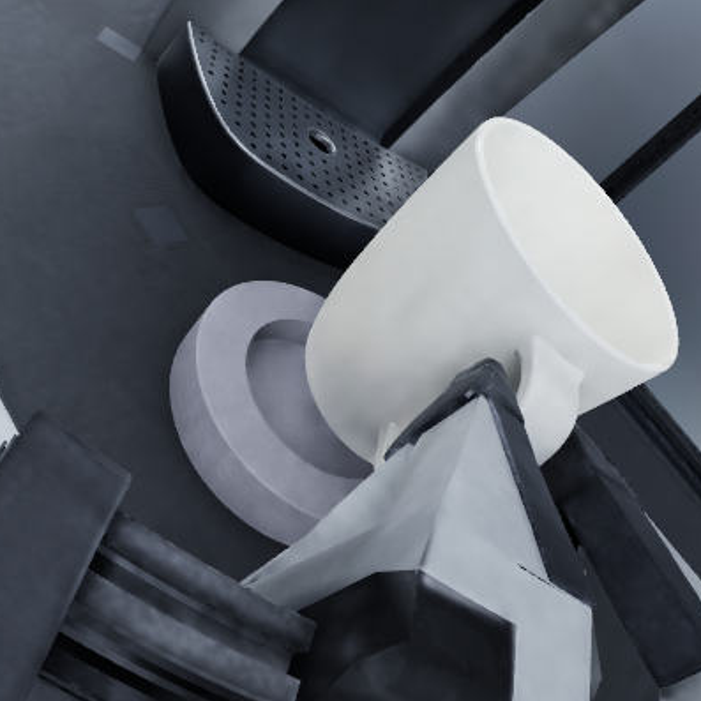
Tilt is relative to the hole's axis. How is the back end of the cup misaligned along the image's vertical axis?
Tilted down
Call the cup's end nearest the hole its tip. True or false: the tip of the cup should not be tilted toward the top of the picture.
True
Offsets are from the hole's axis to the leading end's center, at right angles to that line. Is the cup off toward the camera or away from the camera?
toward the camera
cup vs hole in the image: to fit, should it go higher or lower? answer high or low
high
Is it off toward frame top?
No
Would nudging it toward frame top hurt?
No
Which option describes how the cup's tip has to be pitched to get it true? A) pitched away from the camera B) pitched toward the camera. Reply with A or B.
B
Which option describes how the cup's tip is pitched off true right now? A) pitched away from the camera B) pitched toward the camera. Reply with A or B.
A
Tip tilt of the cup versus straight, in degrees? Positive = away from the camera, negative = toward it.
+7°
